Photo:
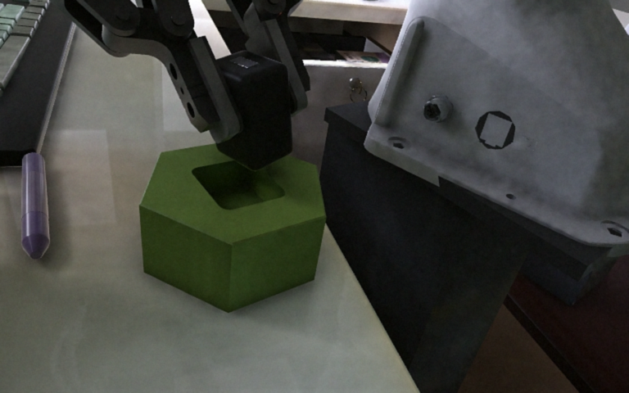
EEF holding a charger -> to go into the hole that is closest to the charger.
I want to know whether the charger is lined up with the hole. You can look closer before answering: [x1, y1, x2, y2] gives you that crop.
[160, 0, 420, 260]
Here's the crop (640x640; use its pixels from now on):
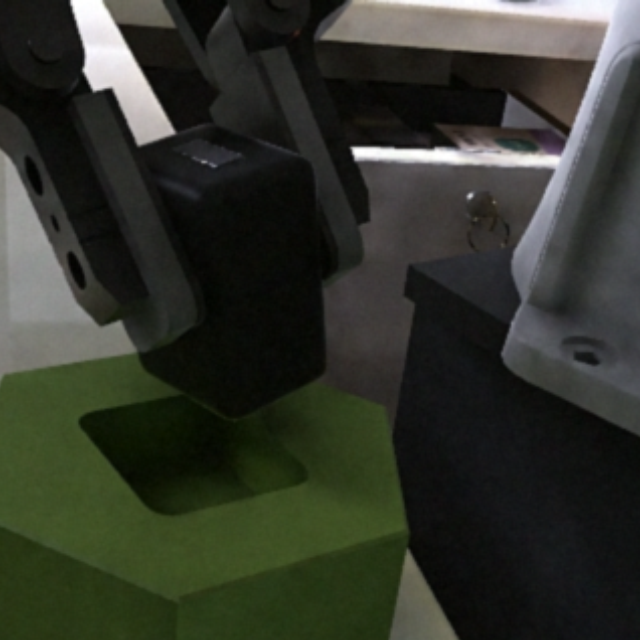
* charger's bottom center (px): (235, 376)
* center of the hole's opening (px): (192, 447)
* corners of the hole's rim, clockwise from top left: (70, 415), (221, 386), (319, 480), (157, 520)
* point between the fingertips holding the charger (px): (236, 267)
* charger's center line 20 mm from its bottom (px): (222, 276)
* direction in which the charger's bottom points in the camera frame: [0.03, 0.80, 0.60]
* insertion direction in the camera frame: [-0.14, 0.83, 0.54]
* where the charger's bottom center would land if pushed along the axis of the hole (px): (232, 403)
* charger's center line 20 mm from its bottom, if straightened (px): (243, 274)
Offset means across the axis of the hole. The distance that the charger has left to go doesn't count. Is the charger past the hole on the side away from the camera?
Yes
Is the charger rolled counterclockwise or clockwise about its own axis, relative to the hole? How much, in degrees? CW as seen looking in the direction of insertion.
10° counterclockwise
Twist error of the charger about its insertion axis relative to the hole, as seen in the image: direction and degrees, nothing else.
counterclockwise 10°
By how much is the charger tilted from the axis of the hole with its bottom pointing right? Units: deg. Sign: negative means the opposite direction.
10
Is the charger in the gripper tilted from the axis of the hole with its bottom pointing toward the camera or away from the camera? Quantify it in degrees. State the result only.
3° away
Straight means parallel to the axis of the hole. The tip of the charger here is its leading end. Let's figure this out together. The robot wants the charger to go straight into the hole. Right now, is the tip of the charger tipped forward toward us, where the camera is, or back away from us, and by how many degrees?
Back away from us, 3 degrees.
